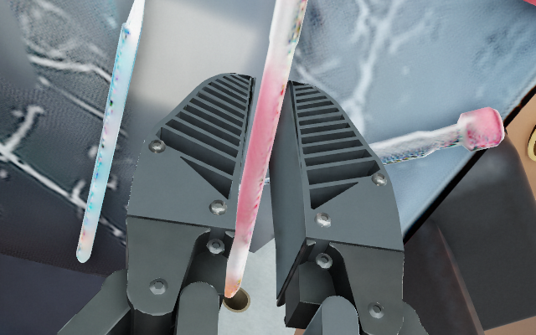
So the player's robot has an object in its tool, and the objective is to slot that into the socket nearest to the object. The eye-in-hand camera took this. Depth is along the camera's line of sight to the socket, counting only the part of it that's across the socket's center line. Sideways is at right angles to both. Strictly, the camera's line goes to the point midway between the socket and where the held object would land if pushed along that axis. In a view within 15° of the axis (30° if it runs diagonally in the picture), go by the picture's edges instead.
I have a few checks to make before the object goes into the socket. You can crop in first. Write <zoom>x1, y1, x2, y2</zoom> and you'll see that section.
<zoom>150, 215, 270, 335</zoom>
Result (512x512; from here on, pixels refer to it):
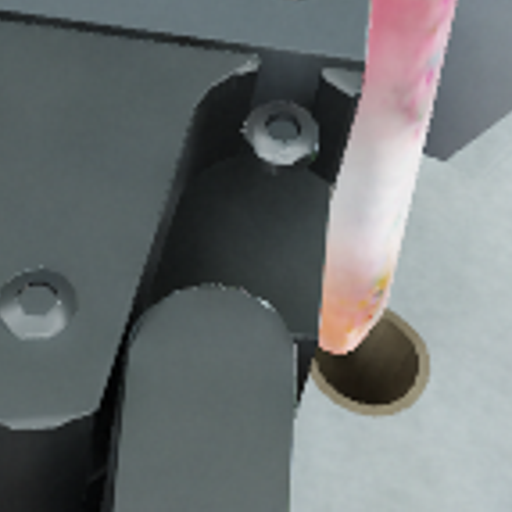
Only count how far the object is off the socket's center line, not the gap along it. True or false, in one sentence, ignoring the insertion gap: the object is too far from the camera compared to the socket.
False, it is not too far from the camera.
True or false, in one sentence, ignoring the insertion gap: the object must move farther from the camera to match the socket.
True, it must move farther from the camera.
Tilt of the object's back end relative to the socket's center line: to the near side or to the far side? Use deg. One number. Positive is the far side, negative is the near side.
5
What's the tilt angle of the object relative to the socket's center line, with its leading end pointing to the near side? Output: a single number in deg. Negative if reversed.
5
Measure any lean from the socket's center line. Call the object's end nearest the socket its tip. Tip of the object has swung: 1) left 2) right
2
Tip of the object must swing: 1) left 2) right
1
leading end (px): (336, 336)
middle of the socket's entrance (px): (366, 356)
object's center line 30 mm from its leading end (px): (393, 68)
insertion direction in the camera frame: [-0.36, 0.72, 0.59]
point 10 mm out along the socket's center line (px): (403, 292)
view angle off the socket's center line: 38 degrees
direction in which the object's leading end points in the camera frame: [-0.19, 0.85, 0.49]
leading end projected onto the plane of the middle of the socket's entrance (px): (319, 366)
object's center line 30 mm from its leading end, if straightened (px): (454, 123)
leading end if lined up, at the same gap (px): (383, 326)
